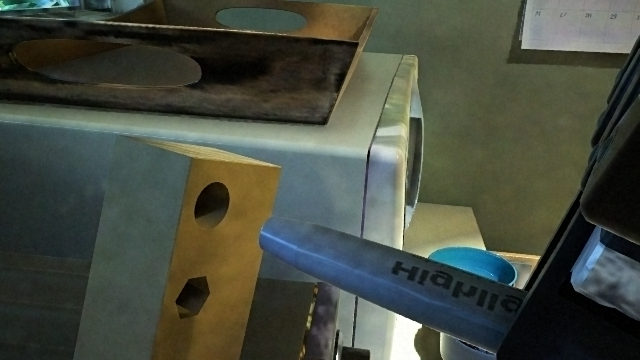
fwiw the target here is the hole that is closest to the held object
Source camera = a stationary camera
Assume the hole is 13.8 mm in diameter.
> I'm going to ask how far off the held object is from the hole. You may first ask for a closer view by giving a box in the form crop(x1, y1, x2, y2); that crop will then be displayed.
crop(40, 10, 390, 360)
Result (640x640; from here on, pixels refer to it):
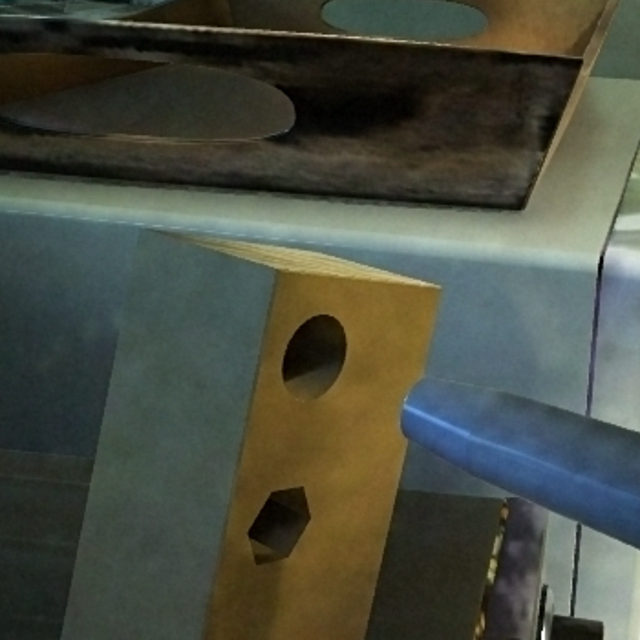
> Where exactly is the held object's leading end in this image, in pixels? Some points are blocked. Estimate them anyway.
x=418, y=407
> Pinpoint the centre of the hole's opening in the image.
x=315, y=358
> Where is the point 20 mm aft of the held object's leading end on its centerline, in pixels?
x=542, y=453
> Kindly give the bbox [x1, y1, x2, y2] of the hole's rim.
[282, 314, 346, 401]
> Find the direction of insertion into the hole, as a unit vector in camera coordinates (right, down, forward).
[-0.83, -0.23, 0.50]
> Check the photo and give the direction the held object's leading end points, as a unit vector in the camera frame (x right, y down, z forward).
[-0.86, -0.26, 0.45]
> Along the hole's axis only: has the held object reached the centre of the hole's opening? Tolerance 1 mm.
no
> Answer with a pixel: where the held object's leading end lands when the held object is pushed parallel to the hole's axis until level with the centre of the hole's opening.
x=307, y=367
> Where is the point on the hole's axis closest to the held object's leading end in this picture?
x=426, y=397
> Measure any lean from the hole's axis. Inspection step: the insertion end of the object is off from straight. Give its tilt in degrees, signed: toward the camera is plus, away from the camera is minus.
4°
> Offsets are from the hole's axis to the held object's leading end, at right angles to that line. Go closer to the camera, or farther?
Farther.
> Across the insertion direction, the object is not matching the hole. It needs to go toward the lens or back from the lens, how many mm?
Back from the lens, 1.1 mm.
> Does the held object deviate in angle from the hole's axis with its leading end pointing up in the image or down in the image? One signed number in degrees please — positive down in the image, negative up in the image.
0
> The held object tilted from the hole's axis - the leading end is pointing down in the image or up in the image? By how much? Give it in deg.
0 degrees
